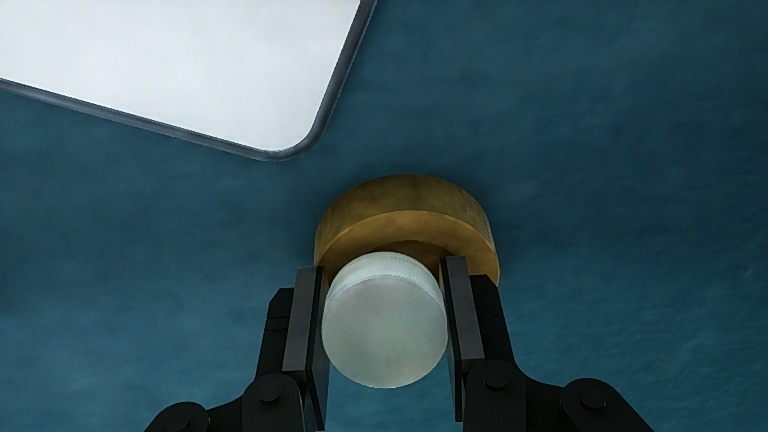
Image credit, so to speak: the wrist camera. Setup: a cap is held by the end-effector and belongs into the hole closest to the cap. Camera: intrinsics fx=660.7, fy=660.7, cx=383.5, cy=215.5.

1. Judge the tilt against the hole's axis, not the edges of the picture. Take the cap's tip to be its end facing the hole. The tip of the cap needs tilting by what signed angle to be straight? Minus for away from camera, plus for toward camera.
+22°

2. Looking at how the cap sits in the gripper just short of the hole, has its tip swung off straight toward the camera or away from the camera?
Its tip has swung 22° away from the camera.

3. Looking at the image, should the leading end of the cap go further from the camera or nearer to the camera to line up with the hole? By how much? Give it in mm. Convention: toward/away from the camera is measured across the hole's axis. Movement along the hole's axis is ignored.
Further, 0.5 mm

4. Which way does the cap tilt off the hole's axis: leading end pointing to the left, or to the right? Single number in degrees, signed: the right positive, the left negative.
1
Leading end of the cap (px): (384, 304)
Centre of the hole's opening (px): (406, 283)
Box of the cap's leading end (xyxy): [327, 251, 441, 354]
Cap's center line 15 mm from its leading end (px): (384, 331)
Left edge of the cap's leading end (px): (327, 308)
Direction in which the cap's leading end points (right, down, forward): [0.00, -0.32, 0.95]
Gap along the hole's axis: 7.5 mm
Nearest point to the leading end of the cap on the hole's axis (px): (408, 303)
